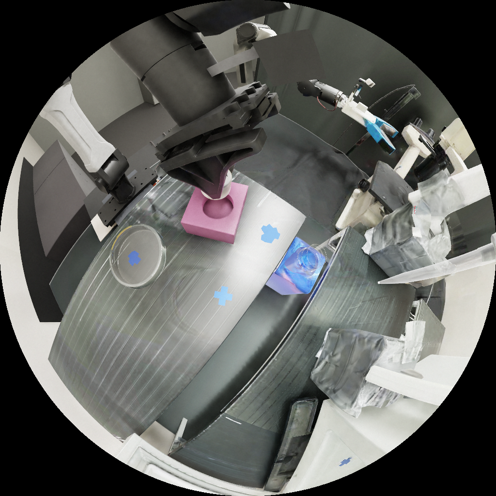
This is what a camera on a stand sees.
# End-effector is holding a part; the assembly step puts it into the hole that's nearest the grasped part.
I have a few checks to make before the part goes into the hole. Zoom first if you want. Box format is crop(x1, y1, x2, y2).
crop(160, 160, 260, 260)
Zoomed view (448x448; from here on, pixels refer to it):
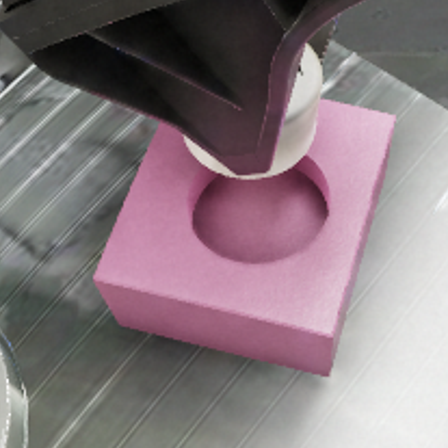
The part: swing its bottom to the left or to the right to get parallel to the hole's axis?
Right
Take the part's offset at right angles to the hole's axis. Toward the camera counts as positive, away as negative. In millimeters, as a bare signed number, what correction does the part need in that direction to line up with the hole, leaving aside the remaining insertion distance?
23.6
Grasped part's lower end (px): (248, 123)
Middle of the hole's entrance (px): (258, 199)
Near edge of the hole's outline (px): (264, 263)
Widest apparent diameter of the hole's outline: 144 px
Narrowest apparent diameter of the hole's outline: 121 px
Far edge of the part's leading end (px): (244, 72)
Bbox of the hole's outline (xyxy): [187, 141, 330, 263]
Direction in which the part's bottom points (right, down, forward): [-0.22, 0.26, 0.94]
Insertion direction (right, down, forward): [-0.11, 0.29, 0.95]
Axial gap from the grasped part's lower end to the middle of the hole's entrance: 6.8 mm
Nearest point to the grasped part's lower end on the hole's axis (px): (257, 187)
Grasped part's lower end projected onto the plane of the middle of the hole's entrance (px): (250, 136)
